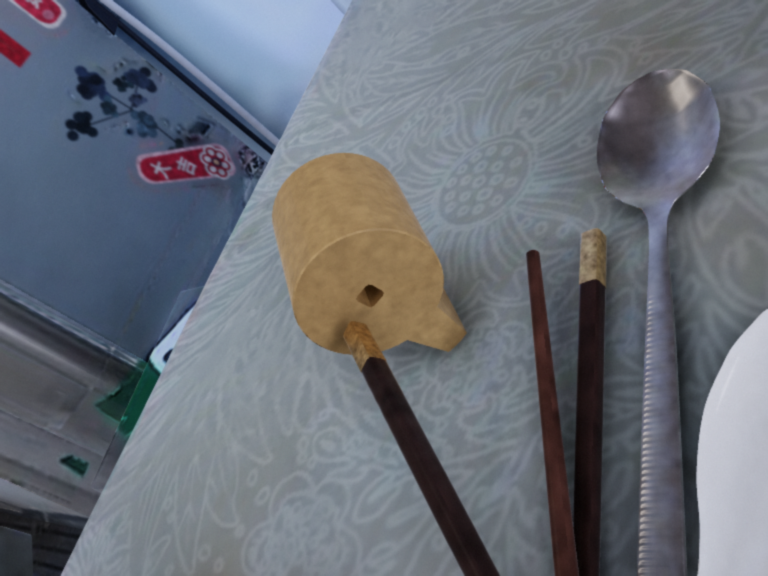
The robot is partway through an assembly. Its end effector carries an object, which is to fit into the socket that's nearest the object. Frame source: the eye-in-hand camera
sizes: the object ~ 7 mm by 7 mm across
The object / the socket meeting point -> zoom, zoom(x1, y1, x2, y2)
zoom(280, 240, 420, 380)
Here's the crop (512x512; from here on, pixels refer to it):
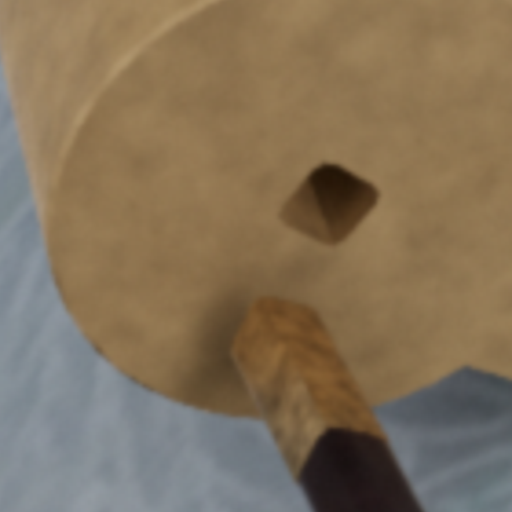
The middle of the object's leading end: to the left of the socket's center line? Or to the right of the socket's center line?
left
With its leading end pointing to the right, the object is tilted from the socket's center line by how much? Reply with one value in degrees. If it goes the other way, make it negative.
-5
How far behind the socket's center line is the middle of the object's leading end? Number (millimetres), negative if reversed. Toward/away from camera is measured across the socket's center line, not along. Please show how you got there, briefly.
Leading end at [272, 327], socket at [329, 205]
Gap along the axis ≈ 6.5 mm
Pushed straight in, it lands at [257, 284]
Its miss has a component of 50.3 px away from the viewer
Scale that way ≈ 8.36 px/mm
Offset = 50.3 / 8.36 = 6.0 mm
Answer: 6.0
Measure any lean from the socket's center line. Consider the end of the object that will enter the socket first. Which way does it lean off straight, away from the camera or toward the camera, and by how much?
Away from the camera, 4°
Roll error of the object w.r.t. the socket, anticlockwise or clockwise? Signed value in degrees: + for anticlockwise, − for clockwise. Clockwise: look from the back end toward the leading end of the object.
12
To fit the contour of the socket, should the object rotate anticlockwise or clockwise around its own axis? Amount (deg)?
clockwise, 12°
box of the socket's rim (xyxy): [272, 158, 386, 250]
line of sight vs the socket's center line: 38°
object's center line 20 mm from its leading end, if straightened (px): [319, 469]
